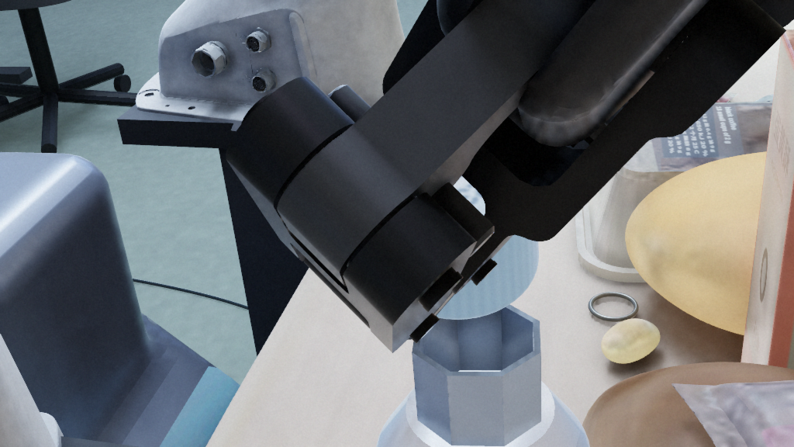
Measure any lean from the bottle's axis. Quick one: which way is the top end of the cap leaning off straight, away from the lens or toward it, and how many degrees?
Toward the lens, 15°

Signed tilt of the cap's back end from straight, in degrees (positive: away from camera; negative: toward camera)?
-15°

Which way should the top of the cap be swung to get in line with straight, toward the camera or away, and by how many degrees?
Away from the camera, 15°

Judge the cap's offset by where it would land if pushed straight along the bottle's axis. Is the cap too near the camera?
No

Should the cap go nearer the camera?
Yes

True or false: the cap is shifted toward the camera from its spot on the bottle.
False

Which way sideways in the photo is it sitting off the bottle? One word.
left

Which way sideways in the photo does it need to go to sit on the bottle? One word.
right
